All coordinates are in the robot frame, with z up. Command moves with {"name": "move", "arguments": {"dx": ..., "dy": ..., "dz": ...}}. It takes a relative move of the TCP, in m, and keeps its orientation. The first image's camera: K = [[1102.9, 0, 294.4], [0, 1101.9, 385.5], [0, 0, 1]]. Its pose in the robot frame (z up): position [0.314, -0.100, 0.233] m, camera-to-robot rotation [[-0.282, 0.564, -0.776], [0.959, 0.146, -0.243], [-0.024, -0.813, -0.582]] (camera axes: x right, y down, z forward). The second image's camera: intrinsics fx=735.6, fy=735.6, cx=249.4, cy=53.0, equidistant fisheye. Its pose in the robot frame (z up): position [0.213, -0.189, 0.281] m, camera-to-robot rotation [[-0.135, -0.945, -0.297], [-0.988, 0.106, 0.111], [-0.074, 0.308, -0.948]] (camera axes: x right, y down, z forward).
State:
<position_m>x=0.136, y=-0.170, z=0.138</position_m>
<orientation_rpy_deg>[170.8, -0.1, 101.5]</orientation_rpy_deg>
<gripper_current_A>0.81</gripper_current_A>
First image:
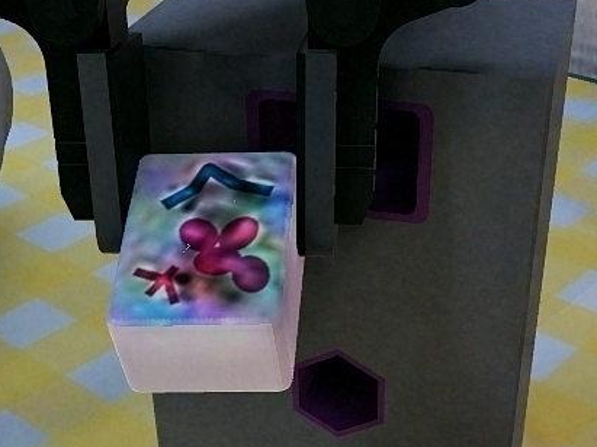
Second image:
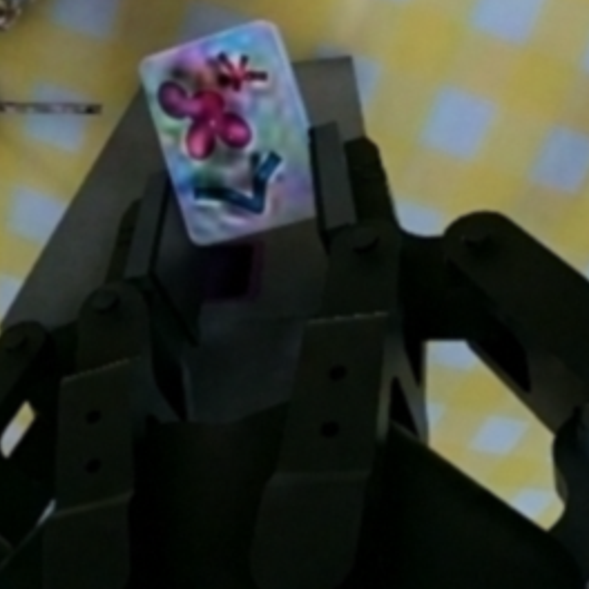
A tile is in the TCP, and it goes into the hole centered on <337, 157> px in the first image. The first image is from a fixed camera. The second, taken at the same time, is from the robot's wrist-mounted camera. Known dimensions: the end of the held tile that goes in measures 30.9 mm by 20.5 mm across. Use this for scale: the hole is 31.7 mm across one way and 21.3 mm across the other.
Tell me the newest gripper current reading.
0.81 A

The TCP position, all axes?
x=0.136, y=-0.170, z=0.138

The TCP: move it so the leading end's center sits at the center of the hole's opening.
{"name": "move", "arguments": {"dx": -0.009, "dy": 0.020, "dz": 0.005}}

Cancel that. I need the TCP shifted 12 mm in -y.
{"name": "move", "arguments": {"dx": 0.000, "dy": -0.012, "dz": 0.000}}
